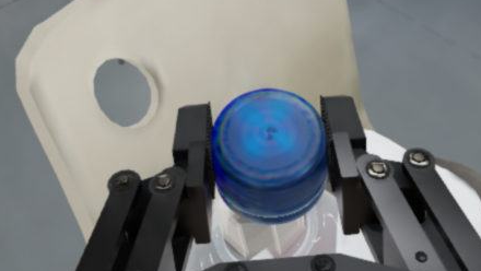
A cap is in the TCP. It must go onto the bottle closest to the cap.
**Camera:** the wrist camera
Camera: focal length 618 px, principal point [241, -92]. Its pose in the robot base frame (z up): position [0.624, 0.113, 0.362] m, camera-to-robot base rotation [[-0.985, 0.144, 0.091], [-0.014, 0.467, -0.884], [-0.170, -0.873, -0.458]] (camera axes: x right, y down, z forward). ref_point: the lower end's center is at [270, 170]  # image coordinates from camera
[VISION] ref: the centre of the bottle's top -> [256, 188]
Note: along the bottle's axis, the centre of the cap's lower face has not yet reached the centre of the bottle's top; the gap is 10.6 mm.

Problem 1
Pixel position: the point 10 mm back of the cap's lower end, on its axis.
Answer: [269, 148]

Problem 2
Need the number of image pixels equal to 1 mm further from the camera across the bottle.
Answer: 2.9

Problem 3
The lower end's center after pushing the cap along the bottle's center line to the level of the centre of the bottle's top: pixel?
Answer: [276, 195]

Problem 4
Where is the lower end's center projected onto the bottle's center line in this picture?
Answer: [250, 163]

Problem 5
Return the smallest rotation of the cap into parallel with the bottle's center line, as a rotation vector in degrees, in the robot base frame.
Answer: [6, 6, 0]

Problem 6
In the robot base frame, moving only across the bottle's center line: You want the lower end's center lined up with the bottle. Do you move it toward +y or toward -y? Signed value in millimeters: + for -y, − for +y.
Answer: 3.2

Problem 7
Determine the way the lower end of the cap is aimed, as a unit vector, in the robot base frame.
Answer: [0.11, -0.11, -0.99]

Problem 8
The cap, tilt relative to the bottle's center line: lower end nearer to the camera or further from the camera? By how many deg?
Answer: 7° further

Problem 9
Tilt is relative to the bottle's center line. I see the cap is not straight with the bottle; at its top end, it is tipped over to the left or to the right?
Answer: It is tipped to the right.

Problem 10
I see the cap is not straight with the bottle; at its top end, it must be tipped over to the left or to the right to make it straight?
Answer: It must be tipped to the left.

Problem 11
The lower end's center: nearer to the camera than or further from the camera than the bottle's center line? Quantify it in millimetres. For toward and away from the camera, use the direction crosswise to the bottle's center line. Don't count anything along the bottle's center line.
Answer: 4.1 mm nearer

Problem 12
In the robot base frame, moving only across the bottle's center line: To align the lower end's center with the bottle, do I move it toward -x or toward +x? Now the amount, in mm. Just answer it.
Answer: 5.8 mm +x

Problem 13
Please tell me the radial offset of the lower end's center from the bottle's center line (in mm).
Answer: 6.6
